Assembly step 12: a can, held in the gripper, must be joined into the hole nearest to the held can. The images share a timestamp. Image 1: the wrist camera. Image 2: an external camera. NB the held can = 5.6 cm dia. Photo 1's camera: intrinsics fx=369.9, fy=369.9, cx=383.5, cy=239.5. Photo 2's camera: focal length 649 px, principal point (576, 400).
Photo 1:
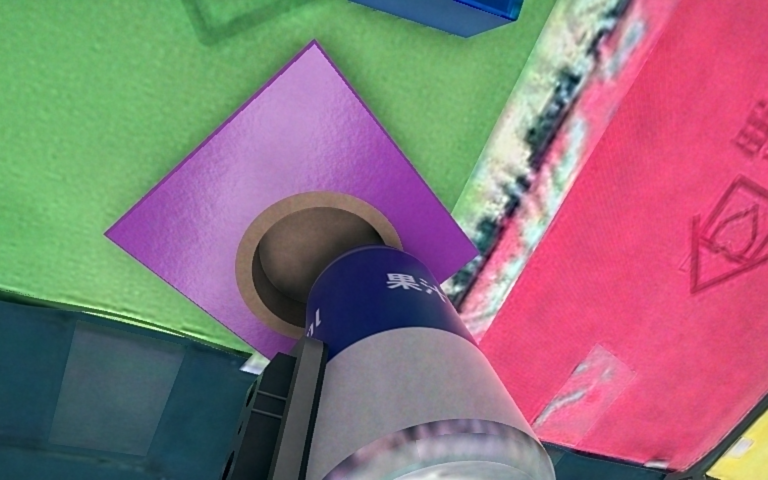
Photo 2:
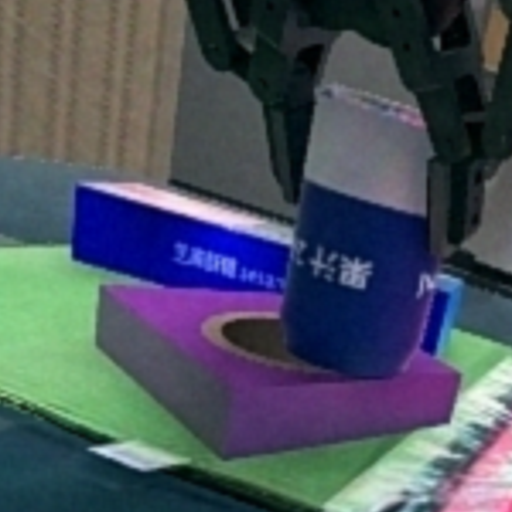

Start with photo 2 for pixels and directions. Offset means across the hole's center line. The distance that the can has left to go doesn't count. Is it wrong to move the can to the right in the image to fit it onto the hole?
Yes
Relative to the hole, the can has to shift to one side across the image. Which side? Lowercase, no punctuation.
left
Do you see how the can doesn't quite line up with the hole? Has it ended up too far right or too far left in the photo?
It's ended up too far right.
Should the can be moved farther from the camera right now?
Yes
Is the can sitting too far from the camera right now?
No
